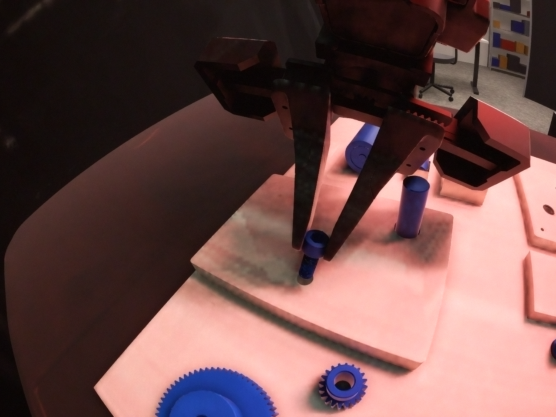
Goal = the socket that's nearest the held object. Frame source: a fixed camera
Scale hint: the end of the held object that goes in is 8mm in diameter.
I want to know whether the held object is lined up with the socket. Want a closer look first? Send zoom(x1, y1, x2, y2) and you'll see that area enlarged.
zoom(260, 230, 360, 330)
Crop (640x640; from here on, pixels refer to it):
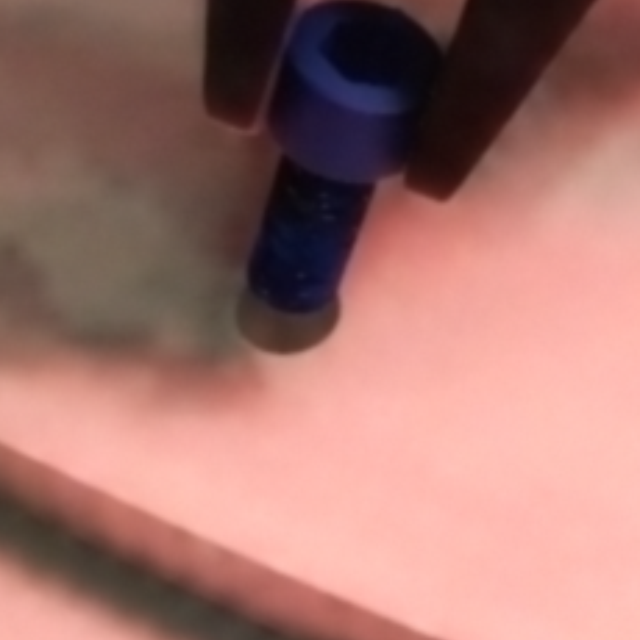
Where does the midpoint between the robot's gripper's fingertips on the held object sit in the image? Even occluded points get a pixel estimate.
[340, 166]
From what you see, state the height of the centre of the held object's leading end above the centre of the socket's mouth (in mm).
1.8 mm
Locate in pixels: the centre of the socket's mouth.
[287, 309]
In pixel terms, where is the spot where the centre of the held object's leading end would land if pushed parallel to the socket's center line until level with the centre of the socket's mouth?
[293, 292]
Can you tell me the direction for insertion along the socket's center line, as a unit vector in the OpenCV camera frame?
[0.17, 0.75, 0.64]
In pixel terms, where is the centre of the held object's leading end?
[291, 281]
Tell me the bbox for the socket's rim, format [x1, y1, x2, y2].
[236, 268, 338, 352]
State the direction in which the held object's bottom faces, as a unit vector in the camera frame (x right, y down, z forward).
[-0.13, 0.78, 0.61]
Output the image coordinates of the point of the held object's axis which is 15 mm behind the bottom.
[329, 166]
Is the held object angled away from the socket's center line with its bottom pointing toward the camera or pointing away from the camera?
Toward
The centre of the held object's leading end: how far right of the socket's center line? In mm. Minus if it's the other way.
0.7
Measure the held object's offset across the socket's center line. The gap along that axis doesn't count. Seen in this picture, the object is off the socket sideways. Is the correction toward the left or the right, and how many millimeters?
Toward the left, 0.7 mm
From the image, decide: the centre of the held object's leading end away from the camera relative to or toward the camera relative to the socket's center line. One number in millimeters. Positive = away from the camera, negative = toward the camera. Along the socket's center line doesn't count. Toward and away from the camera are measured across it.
1.7
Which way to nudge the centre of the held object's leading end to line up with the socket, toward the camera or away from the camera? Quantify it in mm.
Toward, 1.7 mm
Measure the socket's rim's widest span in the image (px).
103 px
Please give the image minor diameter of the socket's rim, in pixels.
83 px
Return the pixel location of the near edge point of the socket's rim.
[294, 352]
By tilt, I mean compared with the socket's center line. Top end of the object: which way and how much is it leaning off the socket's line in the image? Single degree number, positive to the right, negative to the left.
18°
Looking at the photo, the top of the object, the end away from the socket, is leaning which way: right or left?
right
